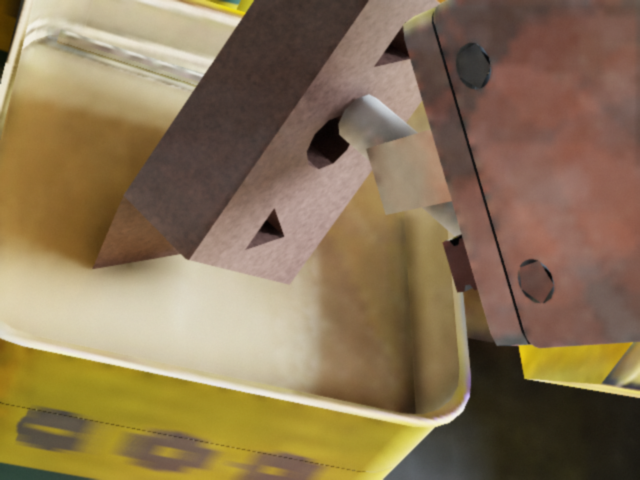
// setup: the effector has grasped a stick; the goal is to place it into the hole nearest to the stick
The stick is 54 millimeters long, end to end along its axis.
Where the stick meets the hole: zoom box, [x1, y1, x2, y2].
[260, 10, 470, 220]
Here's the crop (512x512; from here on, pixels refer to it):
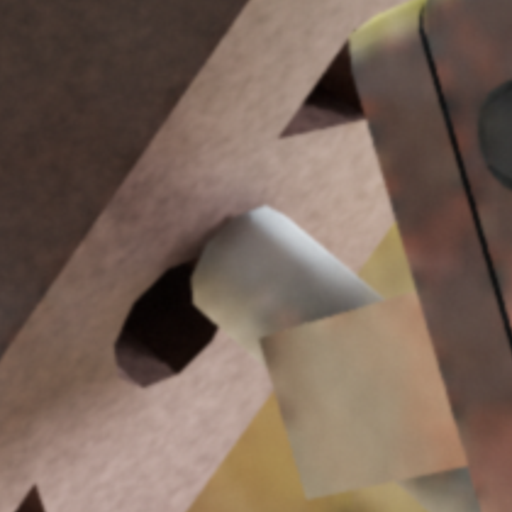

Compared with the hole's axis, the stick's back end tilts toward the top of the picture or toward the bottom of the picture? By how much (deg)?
down, 1°

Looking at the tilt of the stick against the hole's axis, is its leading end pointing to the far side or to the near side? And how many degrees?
0°

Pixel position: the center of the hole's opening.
[173, 322]

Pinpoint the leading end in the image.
[239, 260]

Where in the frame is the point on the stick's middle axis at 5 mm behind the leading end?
[272, 288]

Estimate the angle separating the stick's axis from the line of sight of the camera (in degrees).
57°

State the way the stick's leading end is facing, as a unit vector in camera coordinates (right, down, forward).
[-0.62, -0.60, 0.51]

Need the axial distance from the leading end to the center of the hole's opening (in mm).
0.7 mm

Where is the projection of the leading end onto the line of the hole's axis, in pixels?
[178, 326]
